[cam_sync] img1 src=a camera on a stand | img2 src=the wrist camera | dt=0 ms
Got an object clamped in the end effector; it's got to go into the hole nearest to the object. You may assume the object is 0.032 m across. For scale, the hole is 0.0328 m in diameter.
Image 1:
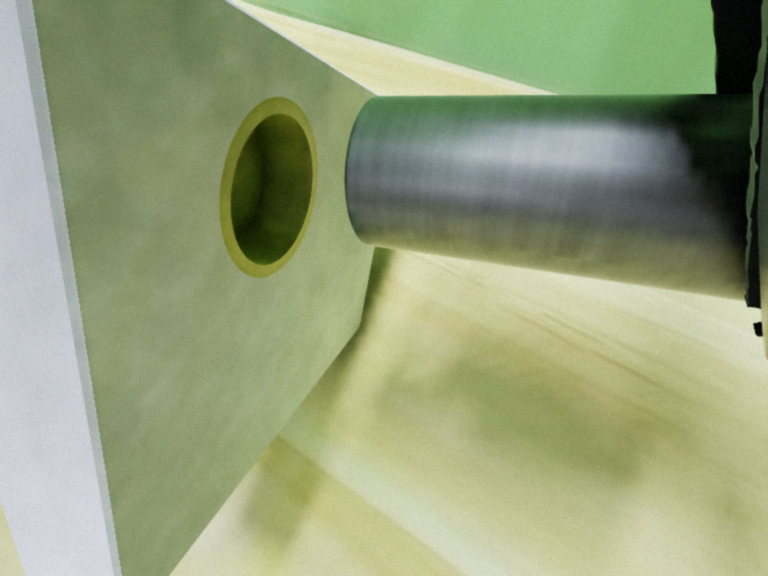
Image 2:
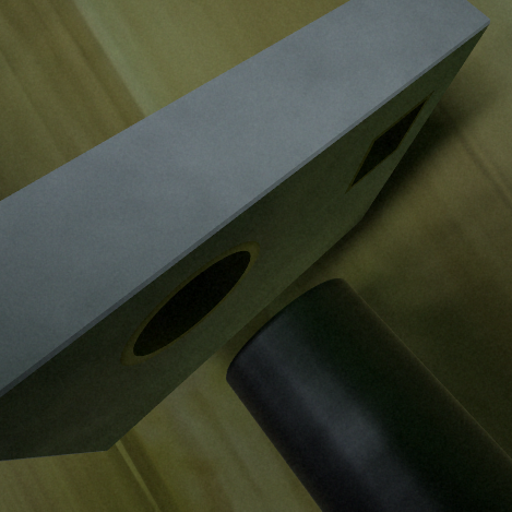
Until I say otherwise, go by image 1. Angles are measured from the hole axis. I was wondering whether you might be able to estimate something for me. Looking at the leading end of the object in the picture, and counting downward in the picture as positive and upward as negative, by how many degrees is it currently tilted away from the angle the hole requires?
+7°

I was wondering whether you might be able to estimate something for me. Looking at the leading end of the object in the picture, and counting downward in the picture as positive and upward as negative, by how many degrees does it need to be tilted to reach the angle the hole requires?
-7°

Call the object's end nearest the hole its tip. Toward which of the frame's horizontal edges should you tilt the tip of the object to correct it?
Toward the top edge

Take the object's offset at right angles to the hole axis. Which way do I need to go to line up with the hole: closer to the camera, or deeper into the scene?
Closer to the camera.

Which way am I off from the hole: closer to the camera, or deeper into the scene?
Deeper into the scene.

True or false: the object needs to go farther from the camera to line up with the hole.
False

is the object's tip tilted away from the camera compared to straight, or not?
yes

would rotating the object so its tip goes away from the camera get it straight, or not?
no

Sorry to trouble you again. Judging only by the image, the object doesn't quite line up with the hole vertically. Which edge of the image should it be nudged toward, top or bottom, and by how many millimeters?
Bottom, 9 mm

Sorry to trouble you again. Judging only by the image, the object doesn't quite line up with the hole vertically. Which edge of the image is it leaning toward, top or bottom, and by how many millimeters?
Top, 9 mm

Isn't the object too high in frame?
Yes
